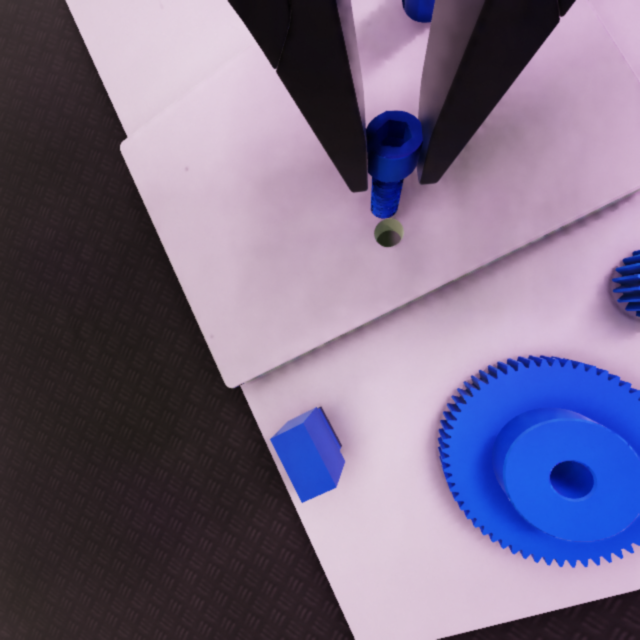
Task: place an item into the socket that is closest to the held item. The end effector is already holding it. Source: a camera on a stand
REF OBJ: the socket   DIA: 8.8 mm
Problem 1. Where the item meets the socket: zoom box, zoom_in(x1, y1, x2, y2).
zoom_in(290, 100, 460, 270)
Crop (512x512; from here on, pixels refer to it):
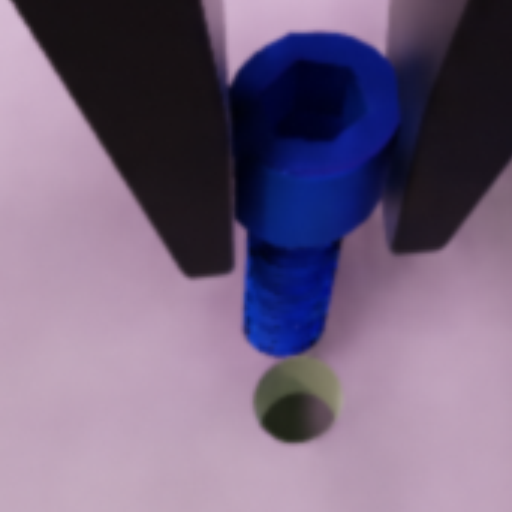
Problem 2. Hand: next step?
Tilt the item's top 7° left and 14° toward the camera, pivoting on its bottom. Move the item 1.1 mm right and 6.8 mm toward the camera. Then guide it straight in.
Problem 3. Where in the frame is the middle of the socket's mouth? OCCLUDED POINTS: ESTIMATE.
(297, 399)
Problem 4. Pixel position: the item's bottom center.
(283, 324)
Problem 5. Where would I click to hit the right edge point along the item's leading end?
(325, 321)
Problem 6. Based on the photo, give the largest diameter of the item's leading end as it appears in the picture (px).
84
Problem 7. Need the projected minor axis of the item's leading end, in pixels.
72
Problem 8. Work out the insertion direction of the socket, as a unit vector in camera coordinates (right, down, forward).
[0.22, -0.01, 0.97]
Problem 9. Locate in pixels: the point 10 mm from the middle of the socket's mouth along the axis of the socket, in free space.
(297, 372)
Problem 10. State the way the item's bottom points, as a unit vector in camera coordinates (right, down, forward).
[0.11, 0.24, 0.97]
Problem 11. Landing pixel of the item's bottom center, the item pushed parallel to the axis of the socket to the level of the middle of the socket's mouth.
(284, 337)
